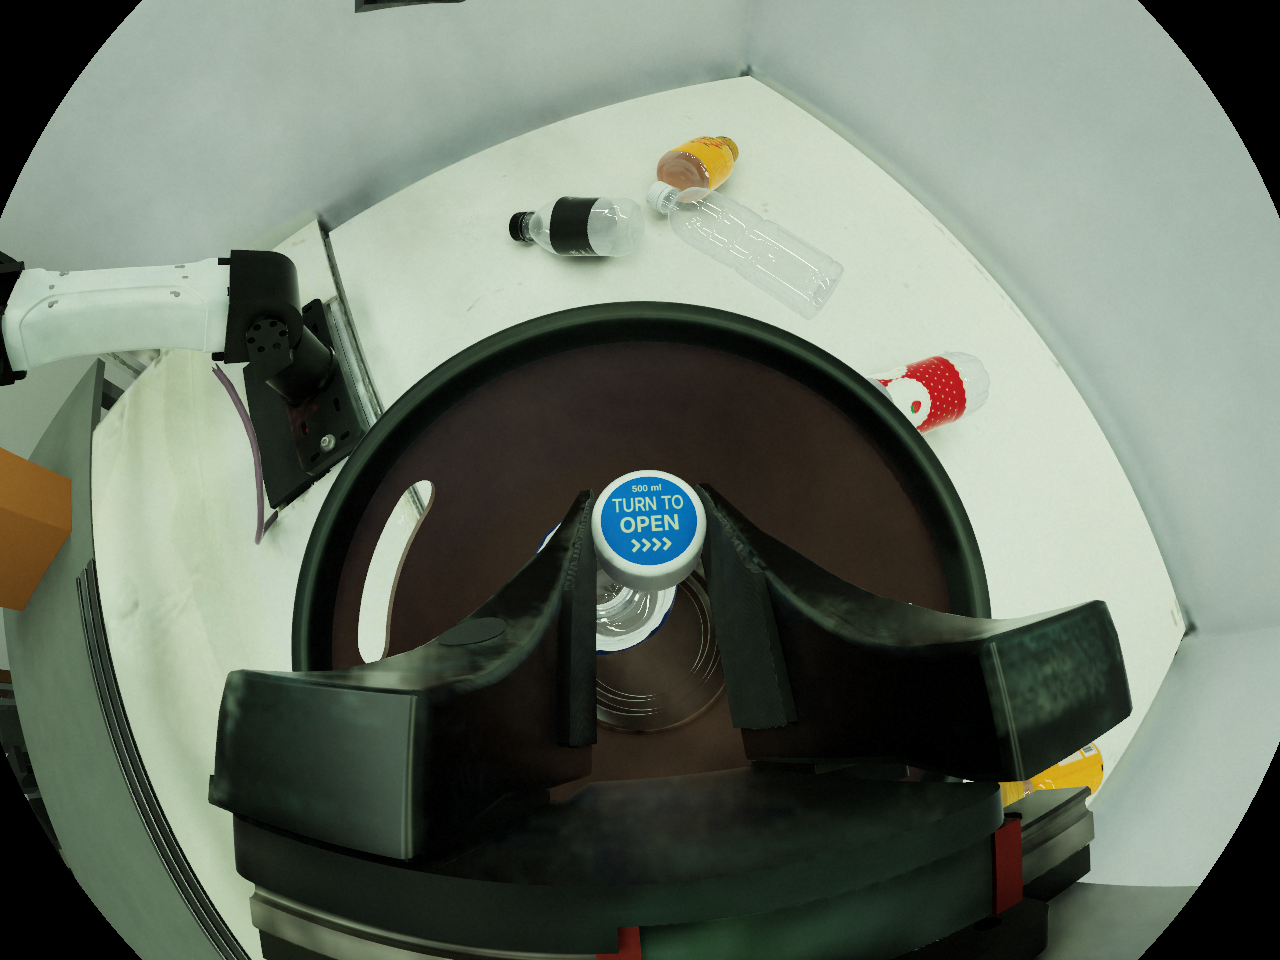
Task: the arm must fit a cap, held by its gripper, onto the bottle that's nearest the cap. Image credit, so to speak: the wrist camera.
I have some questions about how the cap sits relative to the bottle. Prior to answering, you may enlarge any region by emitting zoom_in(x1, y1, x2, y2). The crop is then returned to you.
zoom_in(460, 370, 780, 690)
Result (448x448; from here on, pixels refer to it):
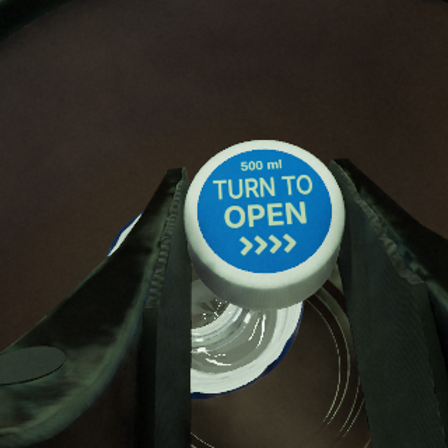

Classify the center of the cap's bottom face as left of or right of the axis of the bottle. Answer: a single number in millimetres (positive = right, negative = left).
+17

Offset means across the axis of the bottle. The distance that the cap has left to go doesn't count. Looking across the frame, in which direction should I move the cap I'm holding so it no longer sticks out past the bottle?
To the left.

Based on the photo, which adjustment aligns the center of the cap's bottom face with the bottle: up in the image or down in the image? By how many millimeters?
down, 8 mm

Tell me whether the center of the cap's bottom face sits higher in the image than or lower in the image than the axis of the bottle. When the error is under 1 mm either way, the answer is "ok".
higher

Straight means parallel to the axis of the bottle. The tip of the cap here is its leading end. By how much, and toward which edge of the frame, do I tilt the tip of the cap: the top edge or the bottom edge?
11° toward the top edge

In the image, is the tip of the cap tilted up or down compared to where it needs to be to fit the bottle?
down

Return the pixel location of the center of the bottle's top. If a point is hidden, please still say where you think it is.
(186, 281)

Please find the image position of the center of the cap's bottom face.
(263, 237)

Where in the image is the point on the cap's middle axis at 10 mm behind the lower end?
(264, 218)

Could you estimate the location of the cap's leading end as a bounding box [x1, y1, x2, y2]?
[187, 168, 339, 311]

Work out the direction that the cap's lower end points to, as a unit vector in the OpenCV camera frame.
[0.01, 0.46, 0.89]

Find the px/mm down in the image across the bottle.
4.4

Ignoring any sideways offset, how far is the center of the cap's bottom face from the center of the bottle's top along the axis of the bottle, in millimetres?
Unclear from nearly end-on: about 6 to 22 mm. A look from the side would settle it.

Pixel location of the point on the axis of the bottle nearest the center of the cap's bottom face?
(180, 273)

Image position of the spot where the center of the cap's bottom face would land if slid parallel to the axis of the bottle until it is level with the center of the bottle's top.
(262, 247)

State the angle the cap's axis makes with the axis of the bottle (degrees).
11°
